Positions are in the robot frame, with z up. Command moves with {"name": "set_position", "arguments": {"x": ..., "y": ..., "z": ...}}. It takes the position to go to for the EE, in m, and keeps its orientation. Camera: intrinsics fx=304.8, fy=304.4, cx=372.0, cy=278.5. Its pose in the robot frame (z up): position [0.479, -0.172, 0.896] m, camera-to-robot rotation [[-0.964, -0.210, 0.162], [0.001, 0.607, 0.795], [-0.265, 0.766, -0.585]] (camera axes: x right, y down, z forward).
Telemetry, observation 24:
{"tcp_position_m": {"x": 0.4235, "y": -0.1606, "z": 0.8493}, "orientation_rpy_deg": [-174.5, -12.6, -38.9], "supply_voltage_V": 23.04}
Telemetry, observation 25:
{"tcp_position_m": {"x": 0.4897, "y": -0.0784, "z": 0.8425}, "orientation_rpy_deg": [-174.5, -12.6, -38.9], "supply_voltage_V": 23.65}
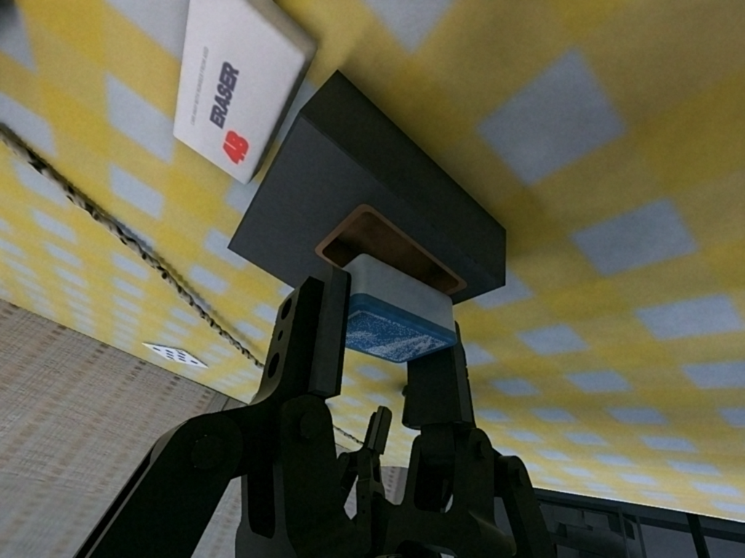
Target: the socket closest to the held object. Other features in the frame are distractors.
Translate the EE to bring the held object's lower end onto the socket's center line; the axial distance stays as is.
{"name": "set_position", "arguments": {"x": 0.4897, "y": -0.0854, "z": 0.8425}}
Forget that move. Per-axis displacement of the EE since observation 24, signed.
{"x": 0.0662, "y": 0.0822, "z": -0.0068}
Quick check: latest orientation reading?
[-174.5, -12.6, -38.9]
